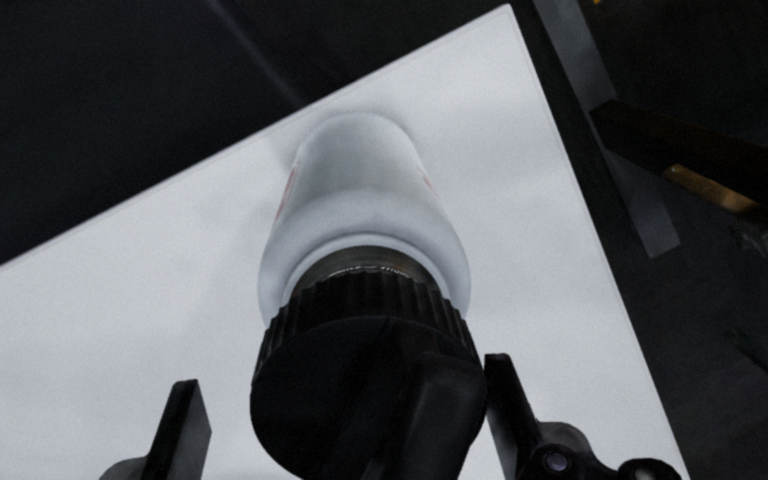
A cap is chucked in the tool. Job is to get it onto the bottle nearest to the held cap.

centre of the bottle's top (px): (367, 336)
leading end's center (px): (367, 360)
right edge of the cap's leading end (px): (472, 353)
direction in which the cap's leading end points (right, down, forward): [-0.06, -0.48, 0.88]
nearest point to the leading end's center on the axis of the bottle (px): (370, 377)
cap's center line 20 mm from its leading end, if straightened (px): (369, 398)
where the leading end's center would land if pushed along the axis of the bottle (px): (365, 321)
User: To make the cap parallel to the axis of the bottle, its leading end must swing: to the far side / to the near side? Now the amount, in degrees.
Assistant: far side, 7°
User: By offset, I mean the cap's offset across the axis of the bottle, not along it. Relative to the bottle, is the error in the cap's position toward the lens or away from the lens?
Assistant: Toward the lens
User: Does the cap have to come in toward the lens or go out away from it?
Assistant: out
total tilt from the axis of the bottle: 7°
